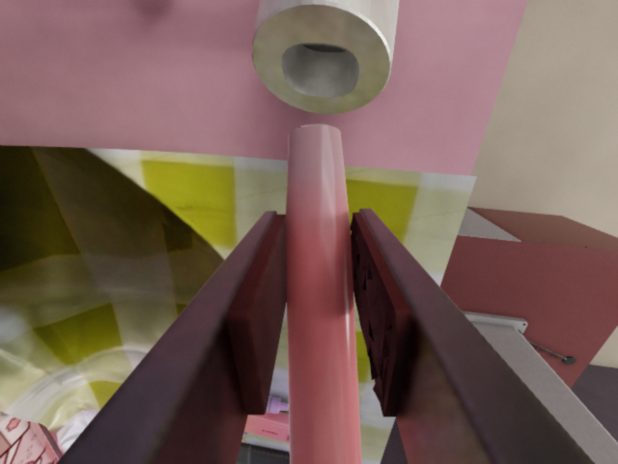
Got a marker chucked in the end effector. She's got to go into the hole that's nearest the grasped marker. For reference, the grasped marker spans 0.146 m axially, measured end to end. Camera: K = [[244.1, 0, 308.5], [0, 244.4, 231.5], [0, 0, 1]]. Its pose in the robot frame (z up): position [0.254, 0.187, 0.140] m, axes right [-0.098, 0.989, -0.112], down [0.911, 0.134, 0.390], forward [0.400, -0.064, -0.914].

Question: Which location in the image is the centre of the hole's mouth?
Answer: [320, 73]
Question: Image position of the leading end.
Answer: [314, 133]
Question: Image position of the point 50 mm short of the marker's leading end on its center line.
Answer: [320, 297]
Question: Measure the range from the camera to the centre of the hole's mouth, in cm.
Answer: 8.5 cm
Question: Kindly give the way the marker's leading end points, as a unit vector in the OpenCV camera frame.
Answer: [-0.03, -0.99, 0.11]
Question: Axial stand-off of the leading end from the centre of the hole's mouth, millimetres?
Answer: 15 mm
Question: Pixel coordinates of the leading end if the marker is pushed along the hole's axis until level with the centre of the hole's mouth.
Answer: [320, 88]
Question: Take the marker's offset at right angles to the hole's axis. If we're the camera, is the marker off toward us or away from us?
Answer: away from us
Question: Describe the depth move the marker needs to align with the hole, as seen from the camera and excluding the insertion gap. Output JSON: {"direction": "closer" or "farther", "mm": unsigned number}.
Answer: {"direction": "closer", "mm": 6}
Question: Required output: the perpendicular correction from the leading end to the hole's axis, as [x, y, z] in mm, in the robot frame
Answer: [-2.9, -0.3, 5.1]
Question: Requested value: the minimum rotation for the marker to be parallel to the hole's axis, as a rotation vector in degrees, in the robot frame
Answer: [5, 0, -9]
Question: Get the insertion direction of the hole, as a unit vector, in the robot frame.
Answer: [-0.87, 0.00, -0.50]
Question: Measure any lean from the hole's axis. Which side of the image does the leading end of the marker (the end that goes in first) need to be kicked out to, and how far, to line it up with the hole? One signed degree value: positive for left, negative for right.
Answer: -10°
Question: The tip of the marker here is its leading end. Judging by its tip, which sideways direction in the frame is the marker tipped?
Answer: Left
